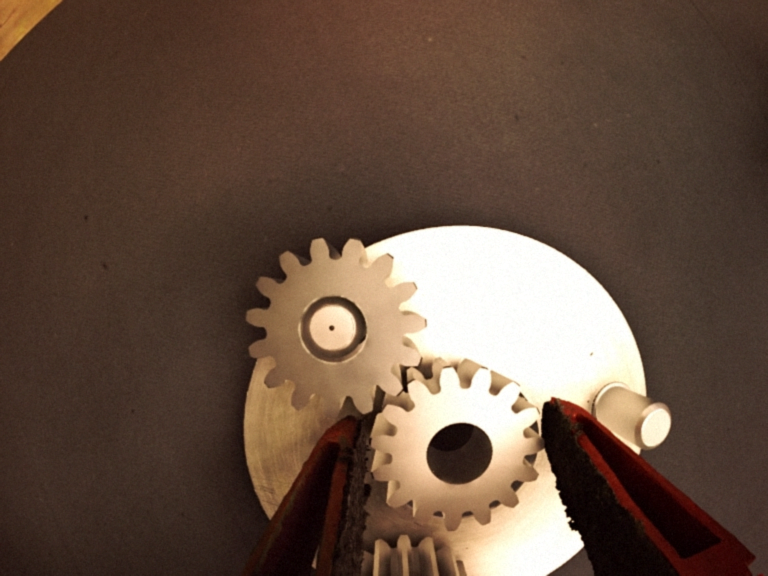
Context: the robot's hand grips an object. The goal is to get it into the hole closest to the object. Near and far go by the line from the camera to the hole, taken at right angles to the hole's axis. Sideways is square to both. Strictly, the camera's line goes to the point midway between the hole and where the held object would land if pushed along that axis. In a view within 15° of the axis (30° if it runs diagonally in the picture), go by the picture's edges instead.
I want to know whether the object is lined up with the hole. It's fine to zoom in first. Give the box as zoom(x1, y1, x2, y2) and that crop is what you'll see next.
zoom(250, 226, 600, 576)
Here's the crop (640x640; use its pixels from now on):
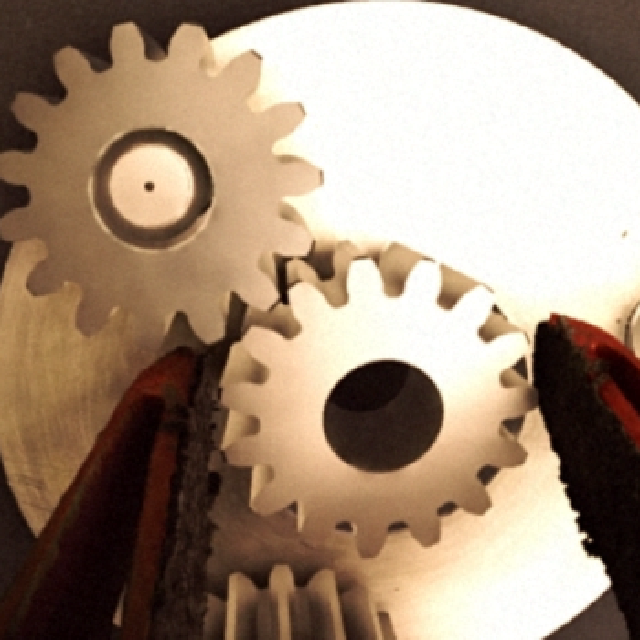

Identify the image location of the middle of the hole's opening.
(386, 410)

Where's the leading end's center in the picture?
(362, 367)

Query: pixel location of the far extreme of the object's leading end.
(410, 474)

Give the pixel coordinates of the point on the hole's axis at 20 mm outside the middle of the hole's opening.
(410, 462)

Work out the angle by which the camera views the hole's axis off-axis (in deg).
25°

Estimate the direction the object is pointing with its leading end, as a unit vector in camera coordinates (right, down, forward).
[0.05, 0.09, 0.99]

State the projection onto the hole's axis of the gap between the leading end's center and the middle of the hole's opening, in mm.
4 mm

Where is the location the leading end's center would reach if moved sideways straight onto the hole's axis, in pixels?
(390, 418)

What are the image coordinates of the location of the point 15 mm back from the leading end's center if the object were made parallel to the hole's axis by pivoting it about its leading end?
(377, 402)

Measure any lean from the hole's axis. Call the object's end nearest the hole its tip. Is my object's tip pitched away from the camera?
Yes.

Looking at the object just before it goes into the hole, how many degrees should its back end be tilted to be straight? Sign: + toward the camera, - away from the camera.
-5°

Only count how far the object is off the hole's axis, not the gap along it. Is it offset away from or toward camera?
Toward

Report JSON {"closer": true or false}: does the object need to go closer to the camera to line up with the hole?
{"closer": false}

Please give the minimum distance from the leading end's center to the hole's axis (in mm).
11 mm
